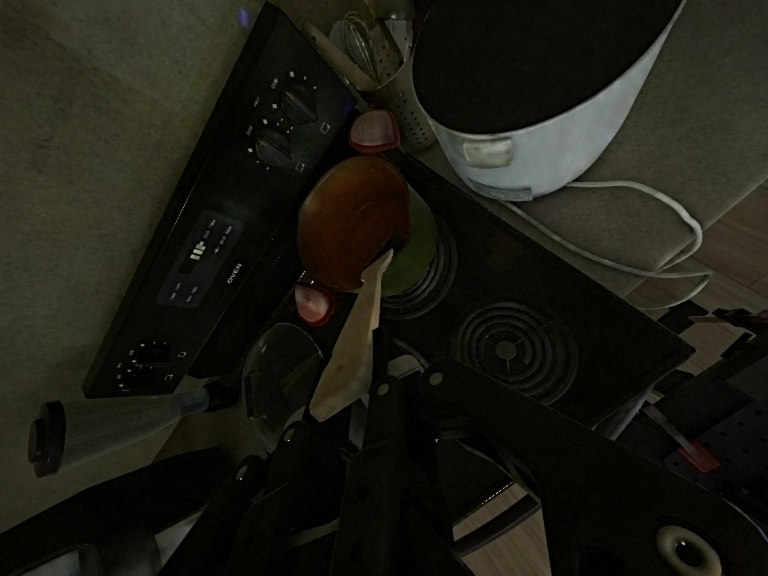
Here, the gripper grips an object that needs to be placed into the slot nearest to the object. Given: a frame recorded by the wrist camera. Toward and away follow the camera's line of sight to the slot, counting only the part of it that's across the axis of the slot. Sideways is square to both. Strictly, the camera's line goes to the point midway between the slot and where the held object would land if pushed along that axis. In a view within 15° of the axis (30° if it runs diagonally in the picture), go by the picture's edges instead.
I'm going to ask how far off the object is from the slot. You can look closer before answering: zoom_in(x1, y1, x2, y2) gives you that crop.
zoom_in(280, 200, 440, 360)
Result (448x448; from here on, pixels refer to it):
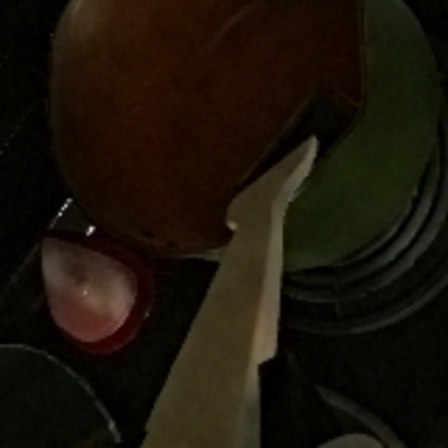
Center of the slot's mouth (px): [283, 148]
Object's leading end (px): [275, 167]
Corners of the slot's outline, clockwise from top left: [309, 110], [315, 115], [258, 183], [253, 179]
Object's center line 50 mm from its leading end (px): [270, 185]
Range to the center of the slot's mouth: 42.6 cm
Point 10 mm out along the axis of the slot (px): [281, 153]

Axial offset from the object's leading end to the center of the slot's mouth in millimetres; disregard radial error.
Hard to tell at this size: roughly 28 to 72 mm. A closer look would settle it.
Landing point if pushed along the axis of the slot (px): [285, 141]
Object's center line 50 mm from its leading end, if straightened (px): [262, 201]

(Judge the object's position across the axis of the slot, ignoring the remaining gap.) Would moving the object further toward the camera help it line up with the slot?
No

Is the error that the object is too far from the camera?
No

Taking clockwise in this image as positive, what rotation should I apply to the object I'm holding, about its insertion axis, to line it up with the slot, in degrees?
-13°

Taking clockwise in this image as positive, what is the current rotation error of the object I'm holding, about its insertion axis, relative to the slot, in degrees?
+13°

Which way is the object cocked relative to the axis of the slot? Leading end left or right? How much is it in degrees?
Left, 1°

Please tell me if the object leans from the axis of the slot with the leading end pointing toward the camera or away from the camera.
Away

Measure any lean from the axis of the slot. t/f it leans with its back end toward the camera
true
